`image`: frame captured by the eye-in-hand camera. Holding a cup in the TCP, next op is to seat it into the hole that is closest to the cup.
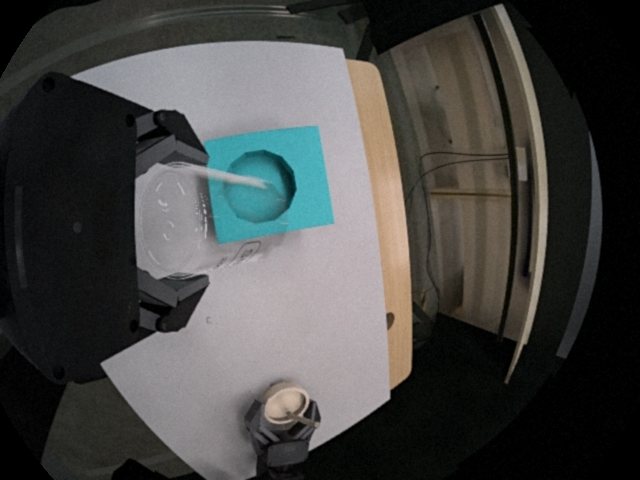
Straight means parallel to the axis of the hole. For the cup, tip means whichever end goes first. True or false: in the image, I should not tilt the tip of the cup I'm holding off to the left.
False
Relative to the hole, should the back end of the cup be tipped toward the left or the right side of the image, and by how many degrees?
Toward the right side, 30.8 degrees
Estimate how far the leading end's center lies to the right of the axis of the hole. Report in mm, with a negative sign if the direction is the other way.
-6.8
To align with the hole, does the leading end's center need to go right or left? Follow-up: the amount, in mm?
Right, 6.8 mm
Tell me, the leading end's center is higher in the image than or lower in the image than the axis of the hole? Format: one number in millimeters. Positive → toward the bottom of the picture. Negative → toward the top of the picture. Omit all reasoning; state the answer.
34.7
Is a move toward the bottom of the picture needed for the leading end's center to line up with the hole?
No
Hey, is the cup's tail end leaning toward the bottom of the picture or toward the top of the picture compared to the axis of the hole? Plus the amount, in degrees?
Down, 0.9°
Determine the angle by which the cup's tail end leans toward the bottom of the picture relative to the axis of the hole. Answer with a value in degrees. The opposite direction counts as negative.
0.9
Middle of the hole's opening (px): (259, 185)
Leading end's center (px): (251, 219)
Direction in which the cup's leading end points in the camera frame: [0.30, -0.08, 0.95]
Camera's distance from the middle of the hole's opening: 25.5 cm
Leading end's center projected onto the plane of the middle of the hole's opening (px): (252, 219)
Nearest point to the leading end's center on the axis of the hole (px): (259, 181)
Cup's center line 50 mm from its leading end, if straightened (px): (248, 218)
